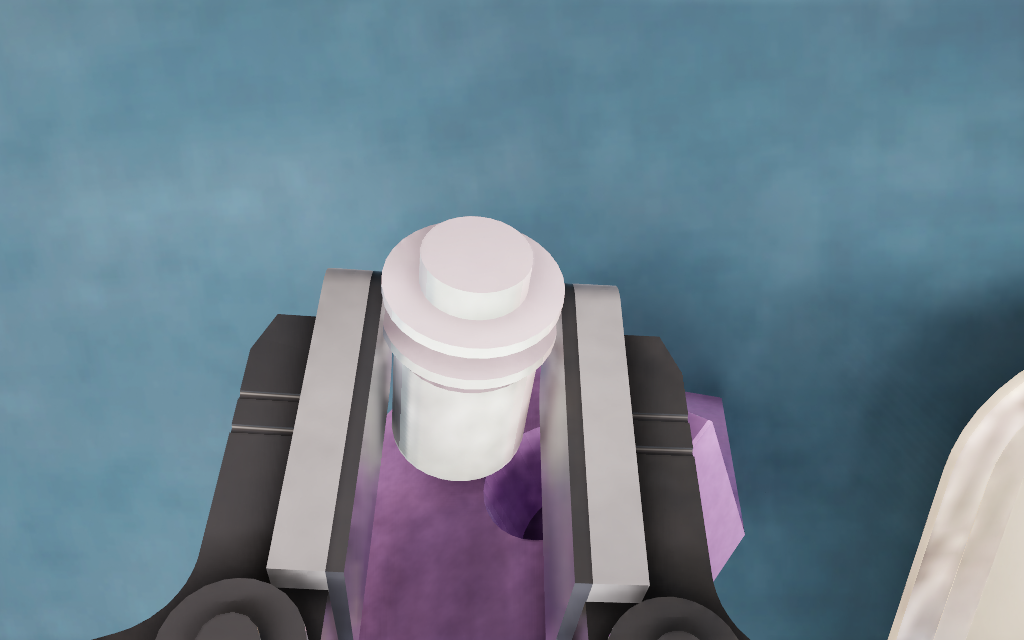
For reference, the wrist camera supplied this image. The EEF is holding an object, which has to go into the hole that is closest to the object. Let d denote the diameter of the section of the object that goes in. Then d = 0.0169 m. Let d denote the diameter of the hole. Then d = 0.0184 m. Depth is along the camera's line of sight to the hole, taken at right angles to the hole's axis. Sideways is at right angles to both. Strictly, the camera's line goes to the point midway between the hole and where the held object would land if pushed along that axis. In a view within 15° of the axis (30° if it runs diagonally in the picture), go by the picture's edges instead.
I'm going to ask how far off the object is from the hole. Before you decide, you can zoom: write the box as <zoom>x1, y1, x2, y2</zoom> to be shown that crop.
<zoom>260, 120, 780, 640</zoom>
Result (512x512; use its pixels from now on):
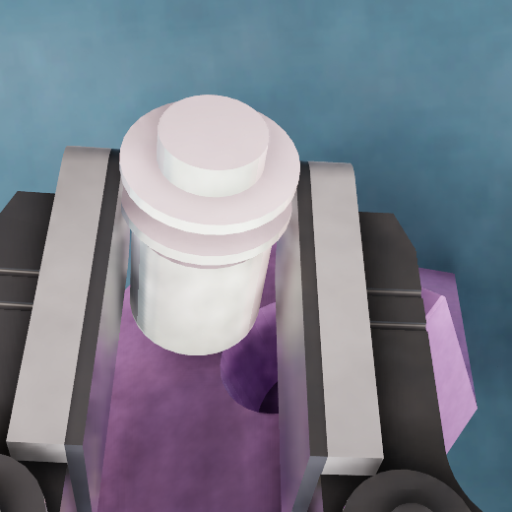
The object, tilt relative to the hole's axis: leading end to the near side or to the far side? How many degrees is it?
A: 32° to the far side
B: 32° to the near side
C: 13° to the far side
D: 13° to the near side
C
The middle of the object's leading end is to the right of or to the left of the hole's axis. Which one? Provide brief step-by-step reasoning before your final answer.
Leading end at (194, 307), hole at (284, 353)
Gap along the axis ≈ 10.0 mm
Pushed straight in, it lands at (219, 350)
Its miss has a component of 55.0 px left
Scale that way ≈ 7.3 px/mm
Offset = 55.0 / 7.3 = 7.5 mm
=> left
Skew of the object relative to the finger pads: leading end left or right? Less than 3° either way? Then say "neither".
neither
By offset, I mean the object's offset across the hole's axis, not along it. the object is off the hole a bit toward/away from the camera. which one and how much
away, 6.2 mm
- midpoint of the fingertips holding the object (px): (204, 248)
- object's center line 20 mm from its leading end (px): (205, 204)
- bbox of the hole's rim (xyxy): [219, 298, 350, 413]
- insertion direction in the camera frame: [0.32, 0.68, 0.66]
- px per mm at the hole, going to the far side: 5.8
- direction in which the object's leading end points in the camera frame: [-0.11, 0.69, 0.72]
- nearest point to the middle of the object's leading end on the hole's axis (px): (261, 309)
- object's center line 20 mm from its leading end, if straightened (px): (133, 205)
